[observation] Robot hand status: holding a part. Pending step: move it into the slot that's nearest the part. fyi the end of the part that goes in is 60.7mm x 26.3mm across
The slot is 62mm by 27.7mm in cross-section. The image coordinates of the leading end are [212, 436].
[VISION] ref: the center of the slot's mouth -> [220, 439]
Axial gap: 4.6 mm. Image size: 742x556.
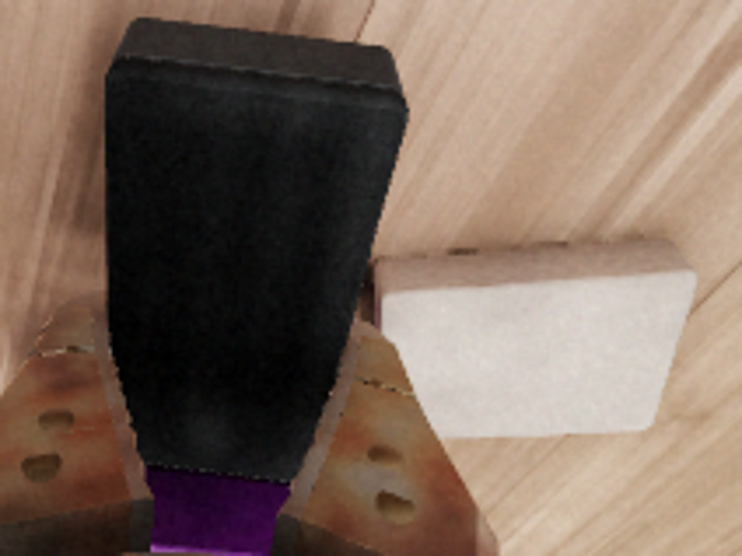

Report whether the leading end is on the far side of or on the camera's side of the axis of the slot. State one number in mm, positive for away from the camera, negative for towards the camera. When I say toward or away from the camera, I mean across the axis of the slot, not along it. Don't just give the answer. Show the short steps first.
Leading end at [212, 436], slot at [220, 439]
Gap along the axis ≈ 4.6 mm
Pushed straight in, it lands at [211, 445]
Its miss has a component of 8.2 px towards the camera
Scale that way ≈ 2.7 px/mm
Offset = 8.2 / 2.7 = 3.0 mm
So: -3.0
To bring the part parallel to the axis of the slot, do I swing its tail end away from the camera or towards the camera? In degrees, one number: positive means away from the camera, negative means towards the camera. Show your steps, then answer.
If it were straight, the part would be seen about 36° from end-on
It's seen about 35° from end-on
Its tail end leans 36 - 35 = 1° towards the camera, so its leading end points away from the camera
So: +1
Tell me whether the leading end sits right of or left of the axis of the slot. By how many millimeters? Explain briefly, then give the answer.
Leading end at [212, 436], slot at [220, 439]
Gap along the axis ≈ 4.6 mm
Pushed straight in, it lands at [211, 445]
Its miss has a component of 7.7 px left
Scale that way ≈ 3.15 px/mm
Offset = 7.7 / 3.15 = 2.4 mm
So: left, 2.4 mm
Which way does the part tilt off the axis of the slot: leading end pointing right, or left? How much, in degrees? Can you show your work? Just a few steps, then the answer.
Leading end at [212, 436]
50 mm back along its center line: [227, 326]
If it were straight, that would be at [230, 324]
The difference has a component of 1.7 px left
At about 3.69 px/mm, that's 1.7 / 3.69 = 0.5 mm
Its tail end leans asin(0.5 / 50) = 1° that way, so its leading end points right
So: right, 1 degree
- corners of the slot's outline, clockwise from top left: [130, 393], [314, 414], [319, 489], [116, 466]
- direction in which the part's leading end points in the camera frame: [-0.08, 0.80, 0.60]
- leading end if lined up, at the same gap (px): [221, 430]
